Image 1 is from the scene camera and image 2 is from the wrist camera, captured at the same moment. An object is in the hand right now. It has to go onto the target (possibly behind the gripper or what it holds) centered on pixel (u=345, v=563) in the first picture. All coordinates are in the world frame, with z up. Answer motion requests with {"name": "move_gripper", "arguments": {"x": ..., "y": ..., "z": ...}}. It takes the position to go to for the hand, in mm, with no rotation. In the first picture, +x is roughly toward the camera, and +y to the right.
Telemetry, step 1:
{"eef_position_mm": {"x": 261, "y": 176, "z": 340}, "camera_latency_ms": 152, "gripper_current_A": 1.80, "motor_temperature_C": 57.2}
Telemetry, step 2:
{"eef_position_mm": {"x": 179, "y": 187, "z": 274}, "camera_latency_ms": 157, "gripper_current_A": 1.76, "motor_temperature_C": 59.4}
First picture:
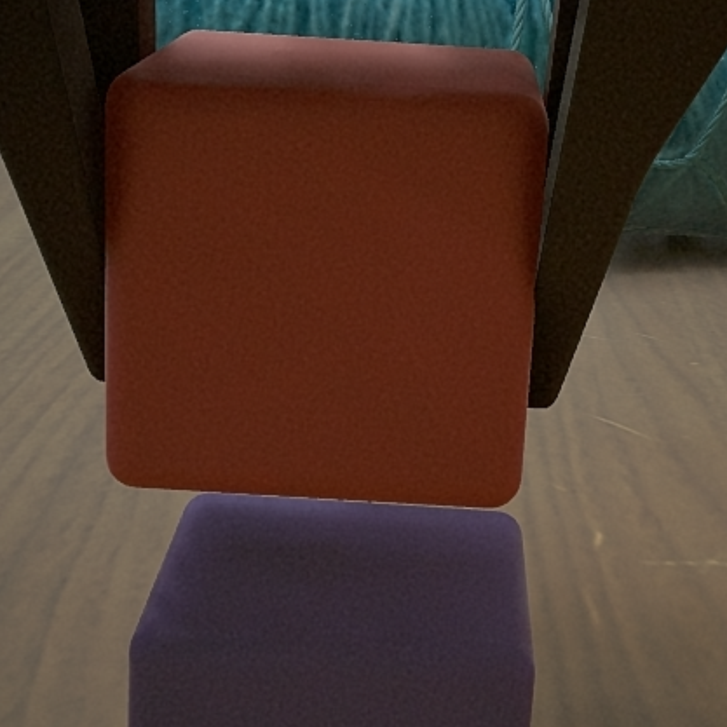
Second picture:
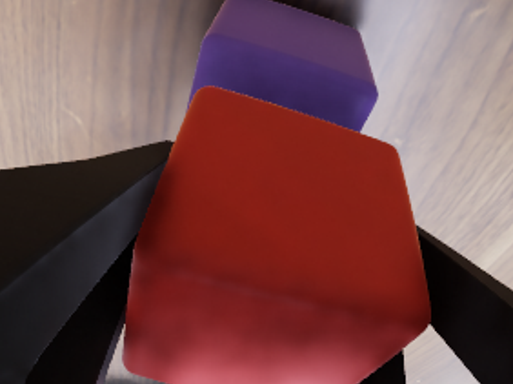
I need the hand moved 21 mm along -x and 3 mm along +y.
{"name": "move_gripper", "arguments": {"x": 158, "y": 190, "z": 274}}

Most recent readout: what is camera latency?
157 ms

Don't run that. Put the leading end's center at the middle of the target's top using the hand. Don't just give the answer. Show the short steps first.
Now at {"x": 179, "y": 187, "z": 274}
Move by {"x": 2, "y": 3, "z": -14}
x: 179 + 2 = 181
y: 187 + 3 = 190
z: 274 - 14 = 260
So: {"name": "move_gripper", "arguments": {"x": 181, "y": 190, "z": 260}}
